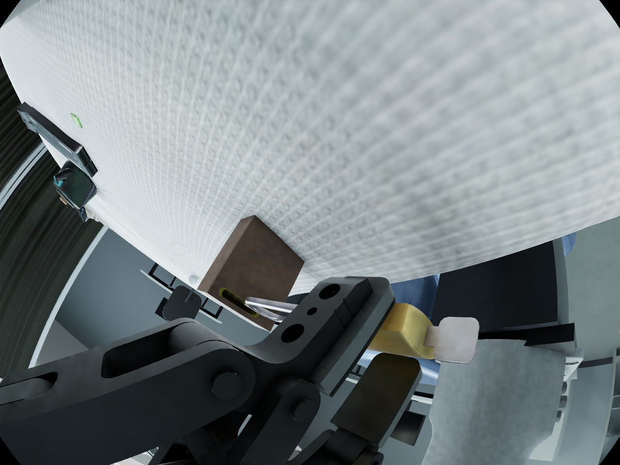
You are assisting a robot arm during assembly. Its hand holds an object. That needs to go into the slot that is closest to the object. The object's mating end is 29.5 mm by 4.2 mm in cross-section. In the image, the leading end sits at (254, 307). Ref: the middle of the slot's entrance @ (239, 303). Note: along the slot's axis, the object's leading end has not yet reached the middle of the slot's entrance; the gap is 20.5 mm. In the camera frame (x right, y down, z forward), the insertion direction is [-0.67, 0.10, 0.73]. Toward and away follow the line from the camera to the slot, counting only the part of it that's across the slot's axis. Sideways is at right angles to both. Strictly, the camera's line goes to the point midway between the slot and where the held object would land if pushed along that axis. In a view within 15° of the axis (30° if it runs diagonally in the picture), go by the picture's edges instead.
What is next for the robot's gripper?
It's lined up and straight, so push it straight in.
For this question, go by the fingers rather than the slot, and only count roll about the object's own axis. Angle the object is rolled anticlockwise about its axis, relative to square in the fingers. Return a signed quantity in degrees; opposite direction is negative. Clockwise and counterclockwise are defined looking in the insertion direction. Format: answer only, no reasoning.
21
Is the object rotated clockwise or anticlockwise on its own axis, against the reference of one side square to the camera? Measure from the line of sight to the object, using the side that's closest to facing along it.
Clockwise
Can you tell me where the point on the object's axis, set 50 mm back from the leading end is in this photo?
(311, 320)
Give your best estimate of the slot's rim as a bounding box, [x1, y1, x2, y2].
[222, 289, 256, 315]
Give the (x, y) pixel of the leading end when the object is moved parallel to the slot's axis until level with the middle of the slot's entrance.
(239, 303)
